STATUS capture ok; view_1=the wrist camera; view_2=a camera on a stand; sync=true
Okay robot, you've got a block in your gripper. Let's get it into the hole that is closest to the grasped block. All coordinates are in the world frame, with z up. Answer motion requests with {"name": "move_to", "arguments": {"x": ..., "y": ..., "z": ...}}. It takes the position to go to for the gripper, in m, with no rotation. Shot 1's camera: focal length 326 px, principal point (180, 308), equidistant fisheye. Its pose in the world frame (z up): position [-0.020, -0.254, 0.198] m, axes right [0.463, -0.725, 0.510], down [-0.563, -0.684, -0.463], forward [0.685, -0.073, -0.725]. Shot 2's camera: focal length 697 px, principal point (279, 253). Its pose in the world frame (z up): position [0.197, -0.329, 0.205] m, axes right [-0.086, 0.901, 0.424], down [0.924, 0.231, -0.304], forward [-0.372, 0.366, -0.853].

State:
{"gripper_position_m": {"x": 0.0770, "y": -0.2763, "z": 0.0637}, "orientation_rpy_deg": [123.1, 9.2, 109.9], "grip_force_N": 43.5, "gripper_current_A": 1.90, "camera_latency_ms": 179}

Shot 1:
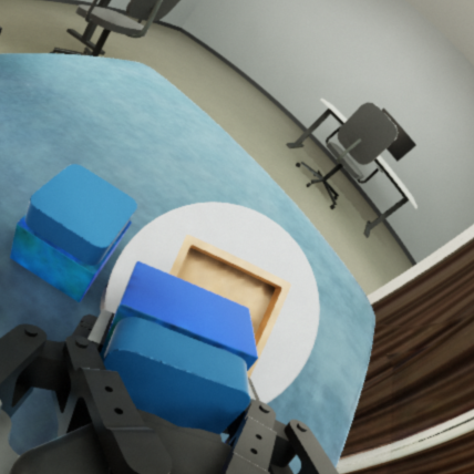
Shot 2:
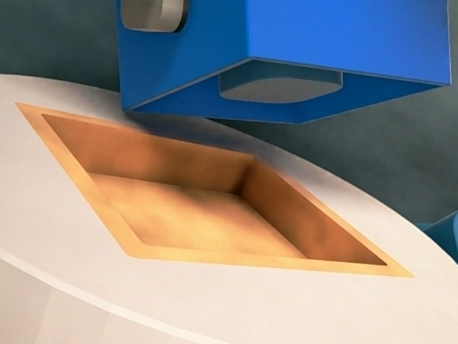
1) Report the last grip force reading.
43.5 N
